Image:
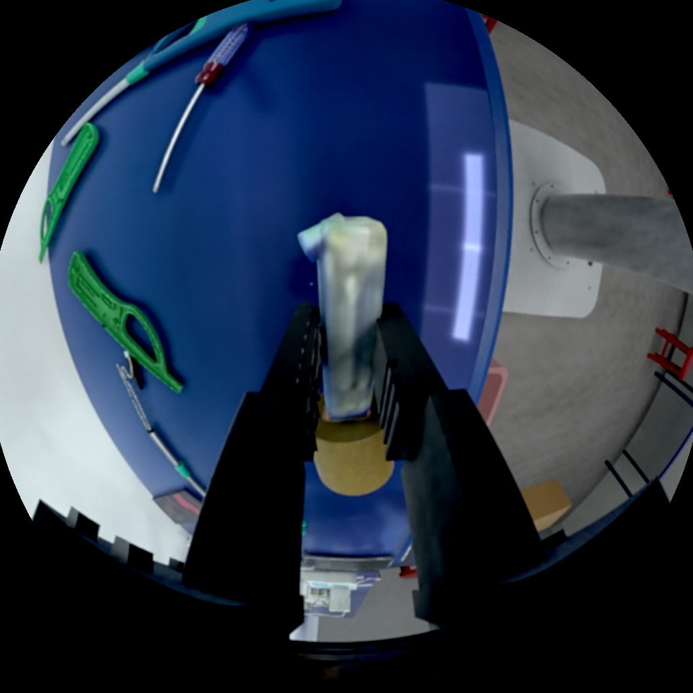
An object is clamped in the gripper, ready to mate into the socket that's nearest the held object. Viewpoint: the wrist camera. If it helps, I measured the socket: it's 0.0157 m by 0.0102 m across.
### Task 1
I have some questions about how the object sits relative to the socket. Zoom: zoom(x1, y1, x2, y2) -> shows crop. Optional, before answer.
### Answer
zoom(220, 260, 440, 480)
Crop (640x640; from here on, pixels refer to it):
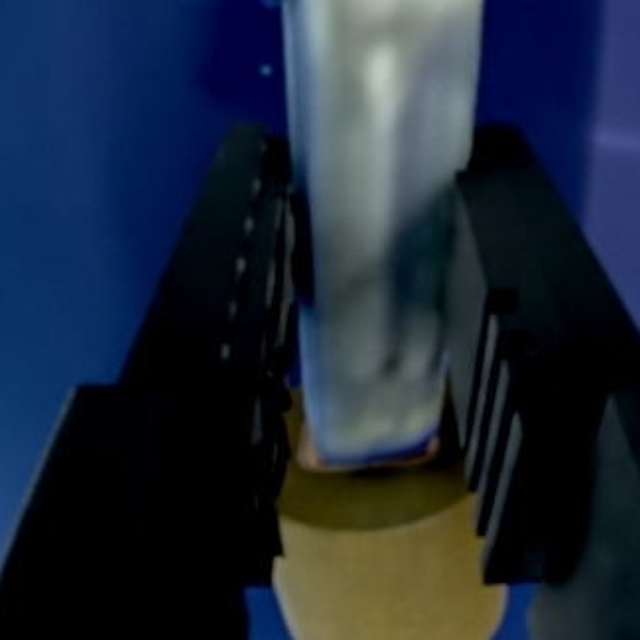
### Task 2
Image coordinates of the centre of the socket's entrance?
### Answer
[370, 436]
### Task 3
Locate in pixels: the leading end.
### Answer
[371, 440]
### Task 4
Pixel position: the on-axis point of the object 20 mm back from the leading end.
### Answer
[372, 315]
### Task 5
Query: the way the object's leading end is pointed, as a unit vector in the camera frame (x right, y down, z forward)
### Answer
[-0.01, 0.80, 0.59]
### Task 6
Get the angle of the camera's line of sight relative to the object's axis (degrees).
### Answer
39
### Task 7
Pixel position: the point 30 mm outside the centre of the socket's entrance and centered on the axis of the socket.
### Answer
[336, 209]
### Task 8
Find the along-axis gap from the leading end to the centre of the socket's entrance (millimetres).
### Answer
1
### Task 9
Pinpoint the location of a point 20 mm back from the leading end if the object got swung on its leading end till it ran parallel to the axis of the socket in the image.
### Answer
[348, 293]
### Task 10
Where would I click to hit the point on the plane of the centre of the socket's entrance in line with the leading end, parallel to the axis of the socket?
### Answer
[372, 449]
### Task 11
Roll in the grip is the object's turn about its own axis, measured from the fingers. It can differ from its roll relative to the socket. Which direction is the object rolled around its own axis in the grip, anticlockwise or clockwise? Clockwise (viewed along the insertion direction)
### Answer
anticlockwise
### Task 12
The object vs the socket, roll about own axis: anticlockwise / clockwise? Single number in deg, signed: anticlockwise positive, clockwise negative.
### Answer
12
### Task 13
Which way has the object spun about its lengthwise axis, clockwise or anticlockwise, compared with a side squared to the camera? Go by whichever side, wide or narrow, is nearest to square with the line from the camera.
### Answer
anticlockwise
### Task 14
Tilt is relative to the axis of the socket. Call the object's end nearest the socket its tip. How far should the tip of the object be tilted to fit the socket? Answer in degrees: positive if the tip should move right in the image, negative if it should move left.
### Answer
+6°
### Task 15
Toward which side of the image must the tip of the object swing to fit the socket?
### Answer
Right
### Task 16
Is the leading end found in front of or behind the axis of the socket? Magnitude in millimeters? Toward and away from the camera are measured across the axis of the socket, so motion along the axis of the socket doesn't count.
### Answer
3 mm in front
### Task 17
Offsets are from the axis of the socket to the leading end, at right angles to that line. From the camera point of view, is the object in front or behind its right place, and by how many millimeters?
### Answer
In front, 3 mm
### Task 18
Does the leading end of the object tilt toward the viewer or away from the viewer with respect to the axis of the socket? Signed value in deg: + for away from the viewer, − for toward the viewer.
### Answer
13
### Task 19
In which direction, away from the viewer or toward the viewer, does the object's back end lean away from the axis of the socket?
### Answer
toward
